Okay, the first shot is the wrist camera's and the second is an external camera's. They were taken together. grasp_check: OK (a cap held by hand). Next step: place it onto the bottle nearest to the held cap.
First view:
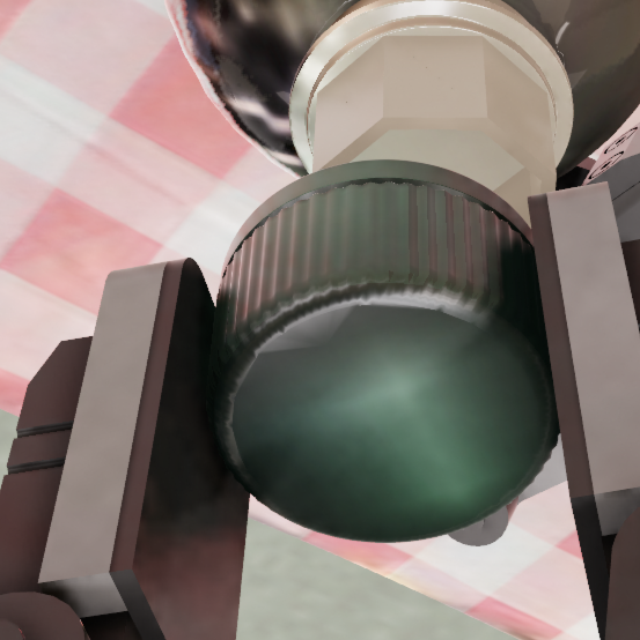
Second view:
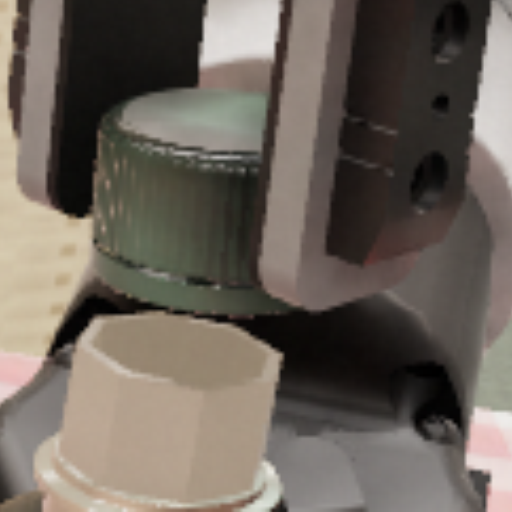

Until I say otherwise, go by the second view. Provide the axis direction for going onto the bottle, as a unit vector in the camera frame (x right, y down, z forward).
[-0.18, 0.98, 0.10]
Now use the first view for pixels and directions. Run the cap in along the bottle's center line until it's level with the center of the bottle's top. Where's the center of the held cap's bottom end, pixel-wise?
[386, 216]
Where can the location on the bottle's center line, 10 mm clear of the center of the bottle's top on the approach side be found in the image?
[434, 284]
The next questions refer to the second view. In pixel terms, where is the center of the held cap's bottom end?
[221, 266]
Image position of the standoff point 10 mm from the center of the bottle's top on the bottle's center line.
[195, 266]
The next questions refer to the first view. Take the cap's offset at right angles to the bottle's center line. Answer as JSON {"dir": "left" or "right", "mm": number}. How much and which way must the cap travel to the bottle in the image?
{"dir": "right", "mm": 4}
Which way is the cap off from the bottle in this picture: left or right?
left
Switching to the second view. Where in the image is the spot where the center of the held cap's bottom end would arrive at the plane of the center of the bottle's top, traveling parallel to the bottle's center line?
[204, 362]
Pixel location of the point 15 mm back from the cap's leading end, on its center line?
[232, 140]
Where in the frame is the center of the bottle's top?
[180, 348]
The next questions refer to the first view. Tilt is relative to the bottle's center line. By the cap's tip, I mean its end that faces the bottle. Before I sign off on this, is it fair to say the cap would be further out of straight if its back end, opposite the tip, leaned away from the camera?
No
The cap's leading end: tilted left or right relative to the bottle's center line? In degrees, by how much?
0°
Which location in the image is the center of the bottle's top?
[433, 214]
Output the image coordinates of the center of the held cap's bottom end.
[385, 298]
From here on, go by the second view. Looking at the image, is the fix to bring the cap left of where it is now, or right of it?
The fix is to bring it left.
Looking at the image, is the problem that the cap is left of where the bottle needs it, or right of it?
It's right of it.
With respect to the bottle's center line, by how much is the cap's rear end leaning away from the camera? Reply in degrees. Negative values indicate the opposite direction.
-3
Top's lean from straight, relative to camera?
3° toward the camera.
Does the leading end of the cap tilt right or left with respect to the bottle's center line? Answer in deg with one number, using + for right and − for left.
4
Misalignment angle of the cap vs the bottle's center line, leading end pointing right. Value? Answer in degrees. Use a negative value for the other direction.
4
